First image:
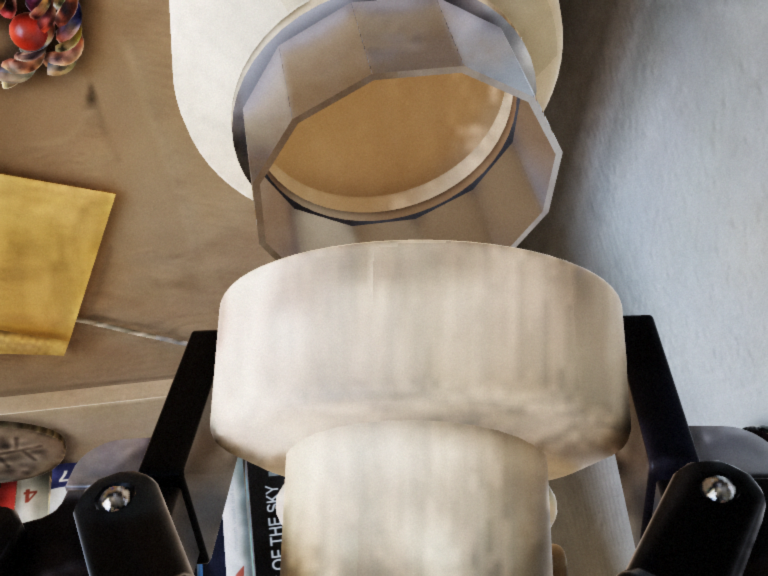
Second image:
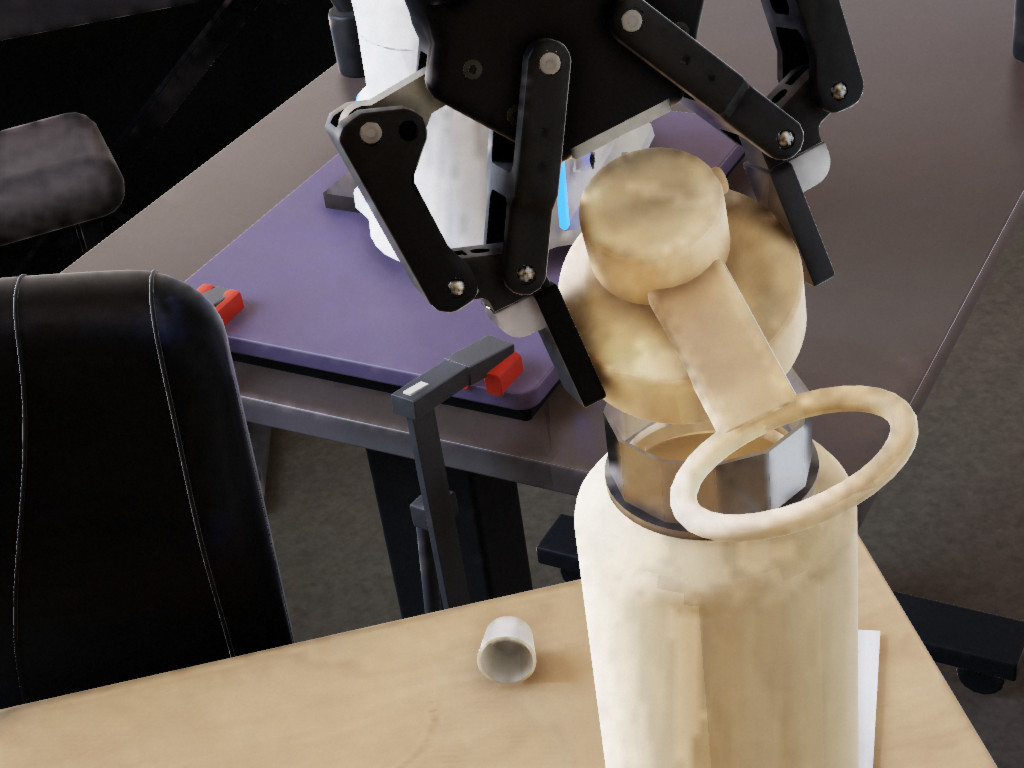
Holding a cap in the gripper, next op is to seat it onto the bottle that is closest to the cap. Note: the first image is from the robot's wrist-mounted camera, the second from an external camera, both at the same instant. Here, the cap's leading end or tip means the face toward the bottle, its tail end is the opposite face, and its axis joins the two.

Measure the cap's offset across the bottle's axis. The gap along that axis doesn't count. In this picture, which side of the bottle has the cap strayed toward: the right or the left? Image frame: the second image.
It has strayed toward the left.
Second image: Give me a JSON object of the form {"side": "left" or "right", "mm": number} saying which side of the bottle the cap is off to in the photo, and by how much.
{"side": "left", "mm": 4.1}
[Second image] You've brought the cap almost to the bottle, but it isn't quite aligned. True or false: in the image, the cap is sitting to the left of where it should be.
True
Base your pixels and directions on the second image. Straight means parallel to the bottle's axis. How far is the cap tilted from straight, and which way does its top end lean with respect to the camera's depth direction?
23 degrees, top end toward the camera
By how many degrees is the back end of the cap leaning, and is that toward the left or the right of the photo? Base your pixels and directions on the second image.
4°, toward the left.
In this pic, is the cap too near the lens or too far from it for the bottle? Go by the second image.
Too near
